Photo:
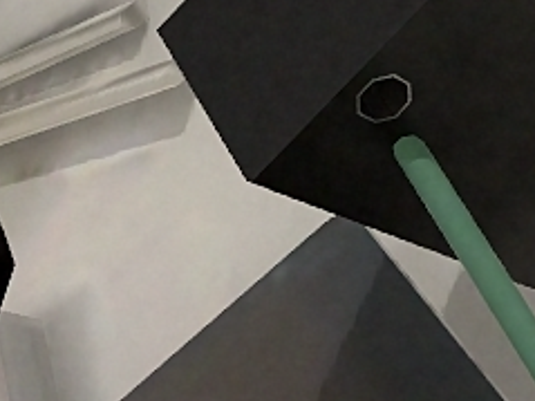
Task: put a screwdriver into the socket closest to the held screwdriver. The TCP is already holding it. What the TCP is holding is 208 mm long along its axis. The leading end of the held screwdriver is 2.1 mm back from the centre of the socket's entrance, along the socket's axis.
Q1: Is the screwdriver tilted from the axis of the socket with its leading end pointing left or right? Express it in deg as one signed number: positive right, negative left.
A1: 1
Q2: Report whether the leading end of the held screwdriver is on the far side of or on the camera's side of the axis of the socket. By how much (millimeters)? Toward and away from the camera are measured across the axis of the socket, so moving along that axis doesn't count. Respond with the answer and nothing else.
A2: Far side, 10 mm
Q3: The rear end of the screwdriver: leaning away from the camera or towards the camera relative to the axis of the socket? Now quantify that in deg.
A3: Towards, 11 degrees
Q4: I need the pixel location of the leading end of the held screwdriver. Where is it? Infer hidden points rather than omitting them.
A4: (409,148)
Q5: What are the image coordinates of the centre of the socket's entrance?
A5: (384,98)
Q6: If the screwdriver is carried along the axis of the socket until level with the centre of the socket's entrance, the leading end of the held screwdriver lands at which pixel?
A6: (402,138)
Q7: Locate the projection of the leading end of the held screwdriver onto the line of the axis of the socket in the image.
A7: (391,108)
